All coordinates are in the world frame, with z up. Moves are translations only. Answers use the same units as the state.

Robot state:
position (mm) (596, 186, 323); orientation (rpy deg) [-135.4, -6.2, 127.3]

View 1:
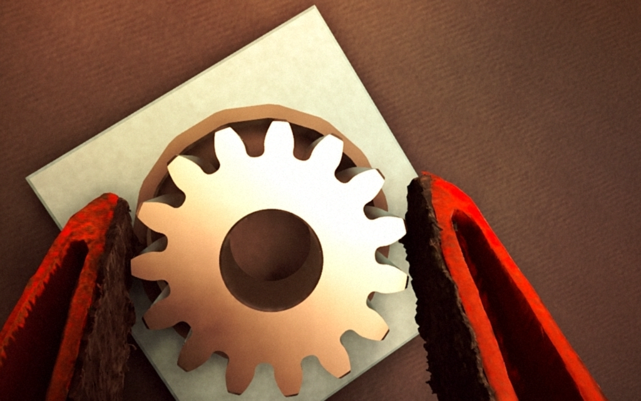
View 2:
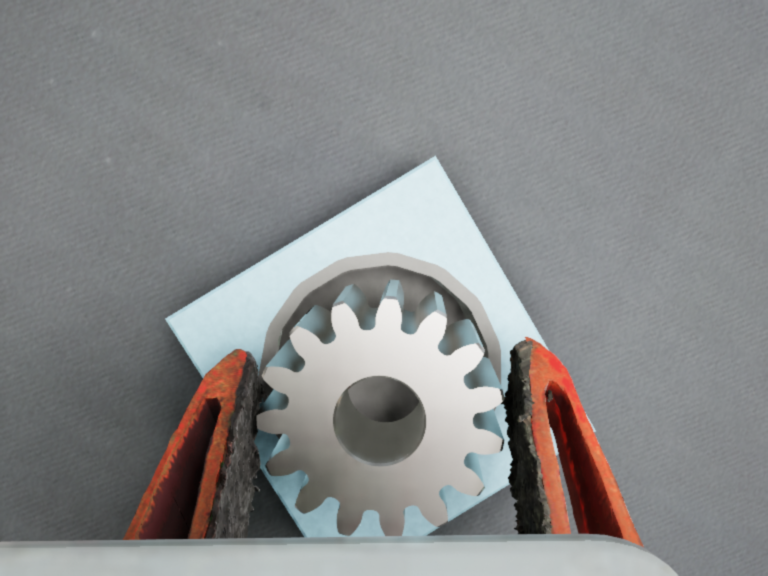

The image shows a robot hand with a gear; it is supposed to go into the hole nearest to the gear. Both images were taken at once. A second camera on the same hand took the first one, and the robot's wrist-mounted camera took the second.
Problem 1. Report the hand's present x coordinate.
596
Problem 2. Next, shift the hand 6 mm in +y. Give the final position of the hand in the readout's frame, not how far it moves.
(596, 192, 323)
